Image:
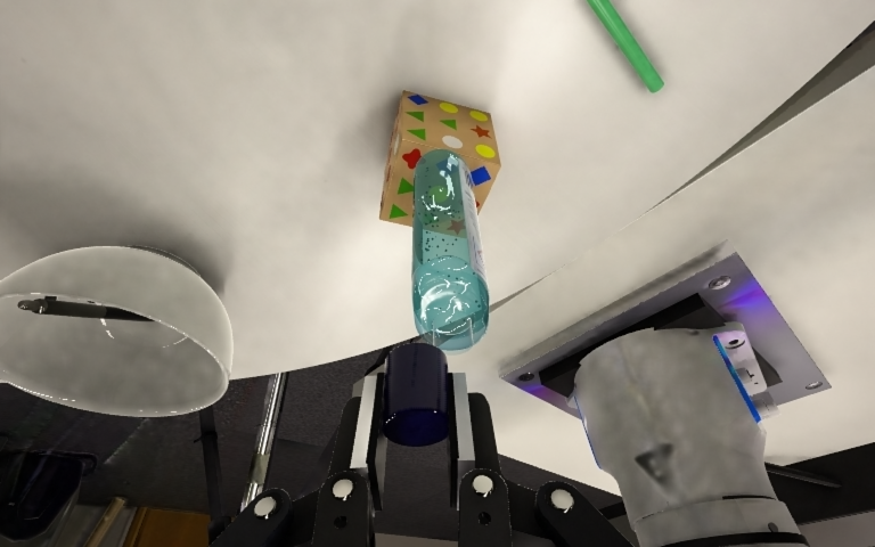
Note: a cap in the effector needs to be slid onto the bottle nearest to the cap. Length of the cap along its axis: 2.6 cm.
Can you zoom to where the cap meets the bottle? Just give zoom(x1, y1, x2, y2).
zoom(310, 250, 510, 450)
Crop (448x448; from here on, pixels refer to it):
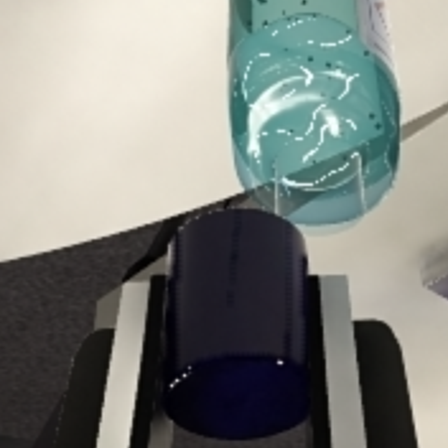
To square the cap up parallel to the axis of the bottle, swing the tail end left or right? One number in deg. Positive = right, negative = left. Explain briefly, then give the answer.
Leading end at (237, 251)
20 mm back along its center line: (240, 362)
If it were straight, that would be at (238, 369)
The difference has a component of 3.0 px right
At about 6.81 px/mm, that's 3.0 / 6.81 = 0.4 mm
Its tail end leans asin(0.4 / 20) = 1° that way, so its leading end points left
Answer: -1
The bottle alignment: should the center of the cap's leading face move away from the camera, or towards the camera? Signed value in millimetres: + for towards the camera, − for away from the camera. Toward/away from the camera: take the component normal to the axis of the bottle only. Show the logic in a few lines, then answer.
Leading end at (237, 251), bottle at (315, 164)
Gap along the axis ≈ 17.3 mm
Pushed straight on, it lands at (237, 164)
Its miss has a component of 2.3 px towards the camera
Scale that way ≈ 3.42 px/mm
Offset = 2.3 / 3.42 = 0.7 mm
Answer: -0.7
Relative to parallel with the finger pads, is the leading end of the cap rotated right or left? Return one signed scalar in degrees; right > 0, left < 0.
-2
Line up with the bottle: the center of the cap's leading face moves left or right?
Right
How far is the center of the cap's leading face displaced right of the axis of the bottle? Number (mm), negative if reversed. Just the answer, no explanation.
-13.5
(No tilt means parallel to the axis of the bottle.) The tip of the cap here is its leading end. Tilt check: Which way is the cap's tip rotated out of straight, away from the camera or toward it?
The tip is rotated 6° away from the camera.
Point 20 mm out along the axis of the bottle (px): (322, 265)
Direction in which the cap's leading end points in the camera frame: [-0.06, -0.65, 0.76]
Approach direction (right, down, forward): [-0.04, -0.73, 0.68]
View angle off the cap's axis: 52 degrees
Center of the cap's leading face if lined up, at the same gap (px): (321, 250)
